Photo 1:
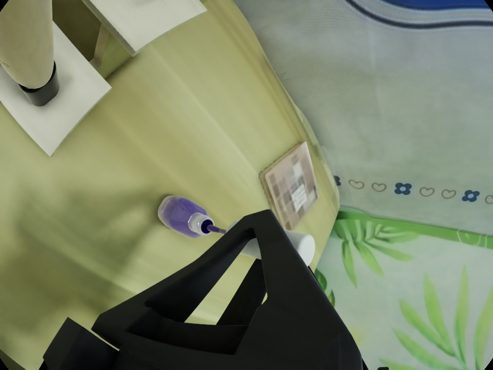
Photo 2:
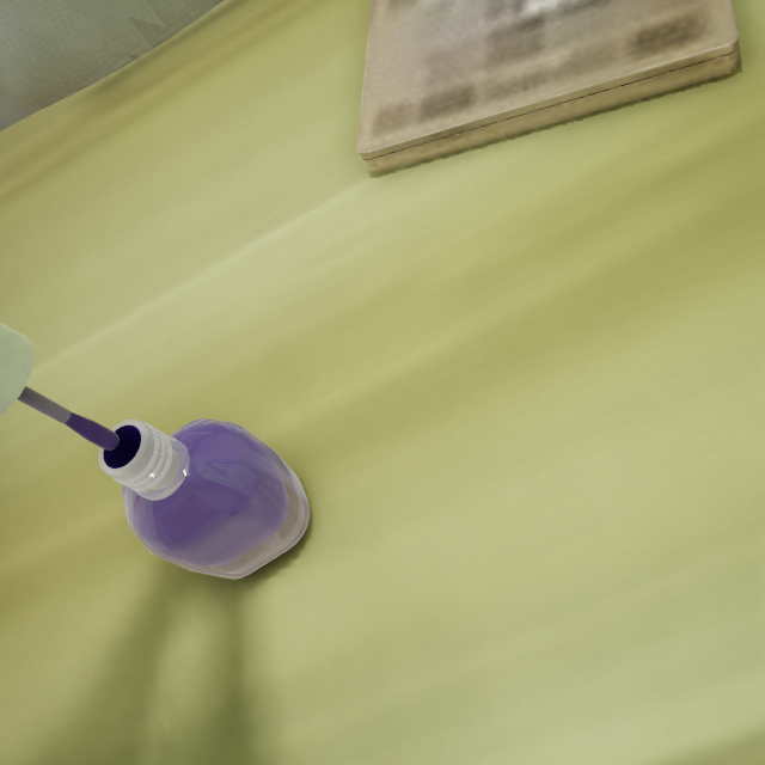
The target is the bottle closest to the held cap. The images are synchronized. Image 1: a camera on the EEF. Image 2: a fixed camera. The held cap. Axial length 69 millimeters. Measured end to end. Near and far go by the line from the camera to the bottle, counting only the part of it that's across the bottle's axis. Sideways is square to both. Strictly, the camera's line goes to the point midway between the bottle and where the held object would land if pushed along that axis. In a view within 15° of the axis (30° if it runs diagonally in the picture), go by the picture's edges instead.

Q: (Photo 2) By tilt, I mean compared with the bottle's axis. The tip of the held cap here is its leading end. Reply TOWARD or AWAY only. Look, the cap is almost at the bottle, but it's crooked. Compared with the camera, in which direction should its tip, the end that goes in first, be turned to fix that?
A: AWAY
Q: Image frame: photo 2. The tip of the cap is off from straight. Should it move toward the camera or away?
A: away
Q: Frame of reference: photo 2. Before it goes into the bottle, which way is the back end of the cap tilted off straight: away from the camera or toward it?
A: The back end is tilted 4.3° away from the camera.
